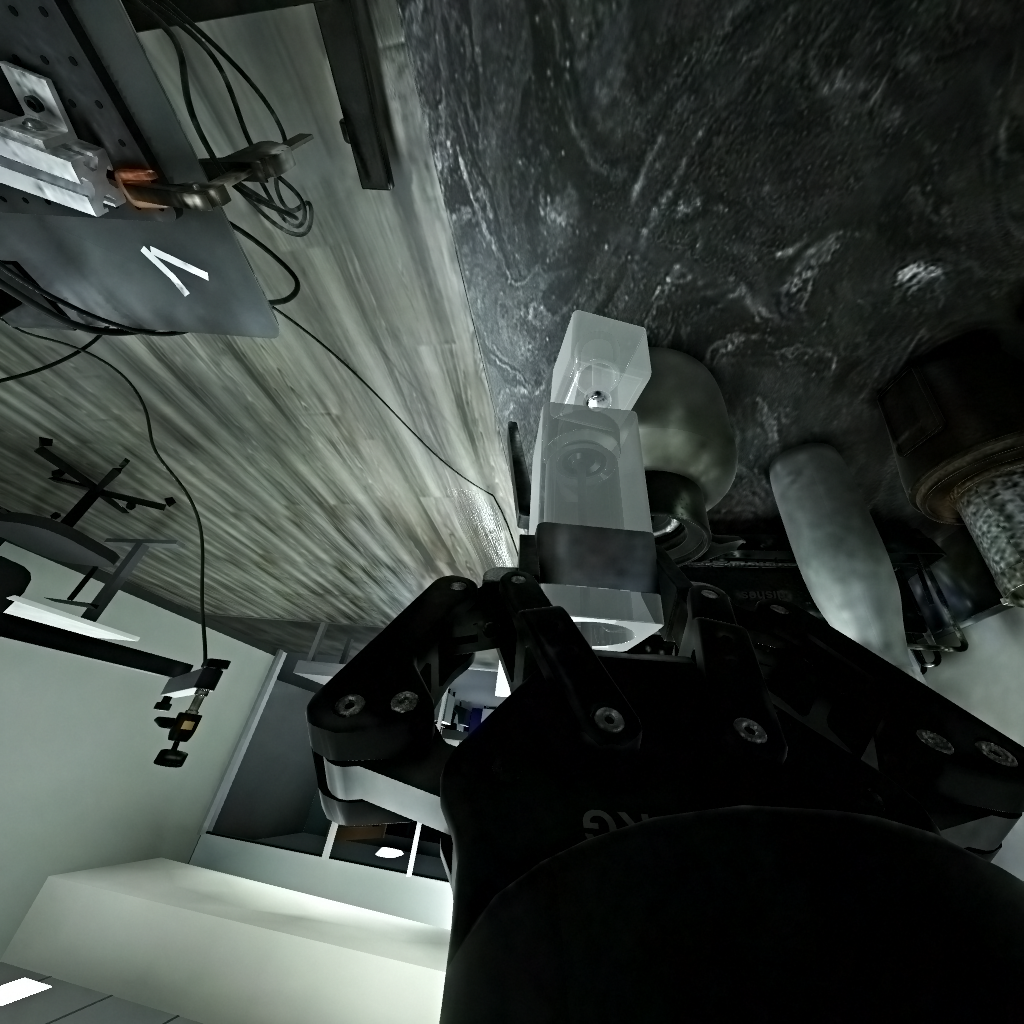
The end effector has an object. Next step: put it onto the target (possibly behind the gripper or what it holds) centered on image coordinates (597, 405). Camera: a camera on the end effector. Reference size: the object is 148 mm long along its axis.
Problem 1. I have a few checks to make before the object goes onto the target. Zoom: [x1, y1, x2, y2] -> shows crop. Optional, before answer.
[490, 350, 670, 530]
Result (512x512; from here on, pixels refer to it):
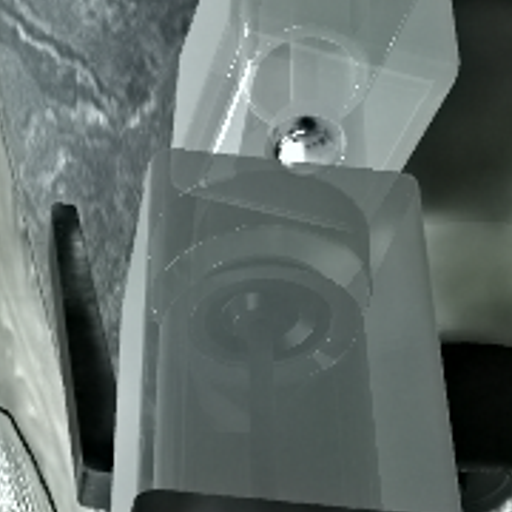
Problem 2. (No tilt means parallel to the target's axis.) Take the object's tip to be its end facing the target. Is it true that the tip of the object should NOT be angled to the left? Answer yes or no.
yes
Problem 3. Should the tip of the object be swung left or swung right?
It should be swung right.
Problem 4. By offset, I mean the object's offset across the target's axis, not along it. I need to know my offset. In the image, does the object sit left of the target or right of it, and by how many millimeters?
Left of it, 9 mm
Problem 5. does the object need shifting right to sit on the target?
yes
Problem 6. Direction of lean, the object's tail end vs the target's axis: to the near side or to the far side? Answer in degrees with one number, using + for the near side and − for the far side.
-3
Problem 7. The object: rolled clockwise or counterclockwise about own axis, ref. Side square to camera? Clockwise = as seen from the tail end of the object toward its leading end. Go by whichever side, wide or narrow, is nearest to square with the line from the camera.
clockwise
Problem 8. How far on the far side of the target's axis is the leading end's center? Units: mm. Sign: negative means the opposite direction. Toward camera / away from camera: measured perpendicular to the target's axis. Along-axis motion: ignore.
-2
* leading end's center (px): (257, 249)
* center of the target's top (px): (305, 157)
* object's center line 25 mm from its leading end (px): (260, 355)
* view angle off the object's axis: 48°
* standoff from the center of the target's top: 28 mm
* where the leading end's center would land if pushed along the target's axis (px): (260, 150)
